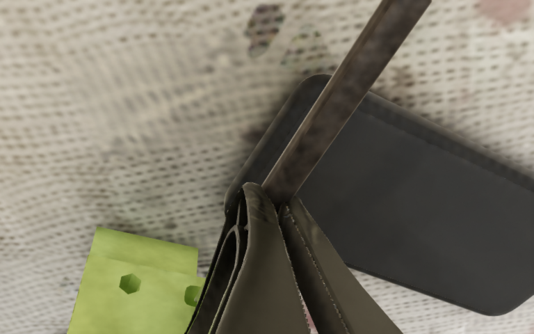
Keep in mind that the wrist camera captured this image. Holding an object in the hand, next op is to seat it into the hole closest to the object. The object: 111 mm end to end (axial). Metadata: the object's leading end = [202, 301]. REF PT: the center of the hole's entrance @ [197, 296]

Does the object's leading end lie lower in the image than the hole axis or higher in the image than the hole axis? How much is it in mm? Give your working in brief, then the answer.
Leading end at [202, 301], hole at [197, 296]
Gap along the axis ≈ 3.2 mm
Pushed straight in, it lands at [199, 305]
Its miss has a component of 8.8 px down in the image
Scale that way ≈ 3.01 px/mm
Offset = 8.8 / 3.01 = 2.9 mm
Answer: Lower, 2.9 mm
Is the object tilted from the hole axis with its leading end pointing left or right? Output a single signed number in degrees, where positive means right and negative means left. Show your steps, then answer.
Leading end at [202, 301]
50 mm back along its center line: [273, 196]
If it were straight, that would be at [257, 218]
The difference has a component of 17.3 px right
At about 3.88 px/mm, that's 17.3 / 3.88 = 4.5 mm
Its back end leans asin(4.5 / 50) = 5° that way, so its leading end points left
Answer: -5
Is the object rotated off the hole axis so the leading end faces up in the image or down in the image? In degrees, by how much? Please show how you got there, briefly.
Leading end at [202, 301]
50 mm back along its center line: [273, 196]
If it were straight, that would be at [257, 218]
The difference has a component of 27.5 px up in the image
At about 3.37 px/mm, that's 27.5 / 3.37 = 8.2 mm
Its back end leans asin(8.2 / 50) = 9° that way, so its leading end points down in the image
Answer: Down, 9 degrees
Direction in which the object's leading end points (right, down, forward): [-0.43, 0.68, 0.60]
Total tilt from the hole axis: 11 degrees
